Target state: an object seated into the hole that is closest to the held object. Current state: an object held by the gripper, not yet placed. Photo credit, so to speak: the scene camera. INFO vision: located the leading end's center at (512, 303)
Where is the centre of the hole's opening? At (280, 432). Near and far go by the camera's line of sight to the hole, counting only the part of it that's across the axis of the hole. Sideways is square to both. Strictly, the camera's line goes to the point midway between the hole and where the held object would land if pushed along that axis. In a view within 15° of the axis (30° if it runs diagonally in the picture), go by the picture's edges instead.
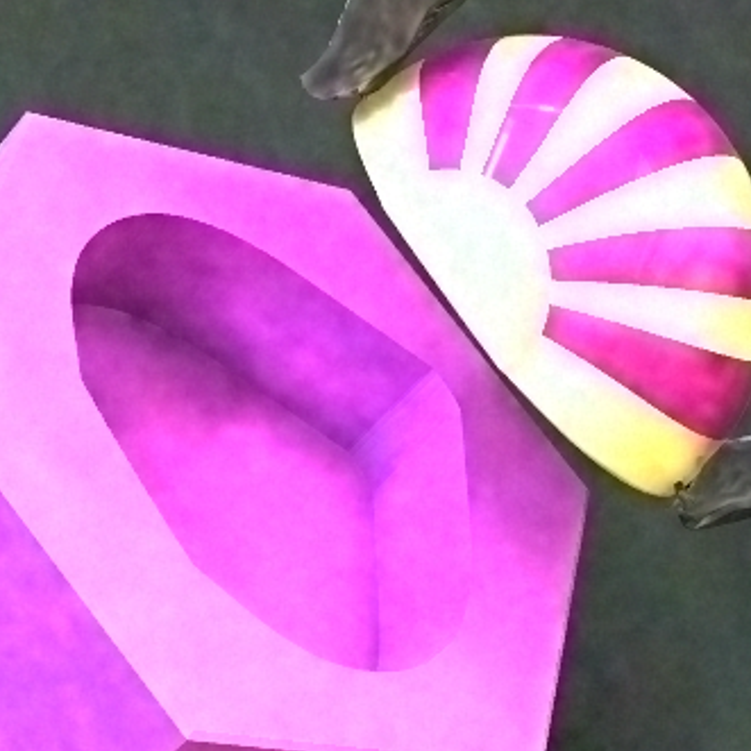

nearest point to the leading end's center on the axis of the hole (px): (396, 318)
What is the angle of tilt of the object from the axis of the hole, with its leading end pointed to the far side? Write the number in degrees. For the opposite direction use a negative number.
-16
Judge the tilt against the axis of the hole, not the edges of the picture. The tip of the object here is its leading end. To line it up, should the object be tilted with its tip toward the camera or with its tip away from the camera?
Tilt it 16° with its tip away from the camera.
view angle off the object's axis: 74 degrees
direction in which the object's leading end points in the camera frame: [-0.68, 0.61, 0.41]
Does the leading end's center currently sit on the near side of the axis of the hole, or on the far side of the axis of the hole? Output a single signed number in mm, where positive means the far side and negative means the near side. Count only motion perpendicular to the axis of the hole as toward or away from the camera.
+18.4
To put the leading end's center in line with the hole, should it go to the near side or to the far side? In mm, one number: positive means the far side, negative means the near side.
-18.4
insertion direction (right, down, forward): [-0.53, 0.54, 0.65]
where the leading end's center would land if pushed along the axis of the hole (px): (396, 413)
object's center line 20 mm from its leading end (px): (646, 187)
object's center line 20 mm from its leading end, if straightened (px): (626, 194)
